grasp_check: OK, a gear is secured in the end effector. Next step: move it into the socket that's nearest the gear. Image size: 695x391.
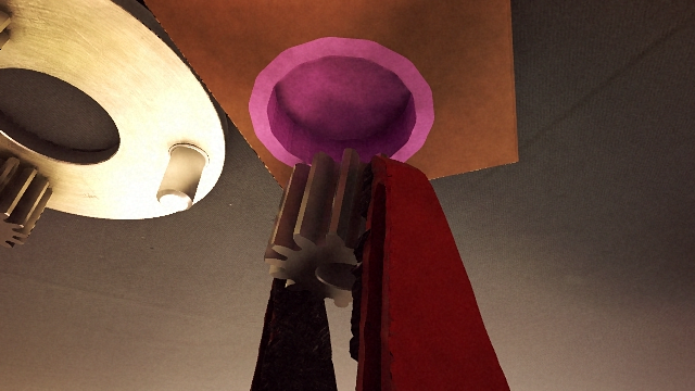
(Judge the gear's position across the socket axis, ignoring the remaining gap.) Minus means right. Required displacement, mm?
6 mm

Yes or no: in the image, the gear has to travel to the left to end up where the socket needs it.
Yes

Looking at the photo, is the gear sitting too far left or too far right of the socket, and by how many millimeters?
Too far right, 6 mm

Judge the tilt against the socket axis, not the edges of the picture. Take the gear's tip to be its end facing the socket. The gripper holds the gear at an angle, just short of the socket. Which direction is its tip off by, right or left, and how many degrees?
Right, 7 degrees

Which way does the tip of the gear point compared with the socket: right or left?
Right

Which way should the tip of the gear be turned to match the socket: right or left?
Left

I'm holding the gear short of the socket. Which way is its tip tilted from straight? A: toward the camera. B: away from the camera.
A

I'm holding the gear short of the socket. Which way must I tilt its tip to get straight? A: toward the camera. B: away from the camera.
B

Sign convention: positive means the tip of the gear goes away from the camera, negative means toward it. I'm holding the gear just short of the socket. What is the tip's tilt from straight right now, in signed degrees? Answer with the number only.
-2

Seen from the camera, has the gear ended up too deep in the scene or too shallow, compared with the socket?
Too deep

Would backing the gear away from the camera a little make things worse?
Yes
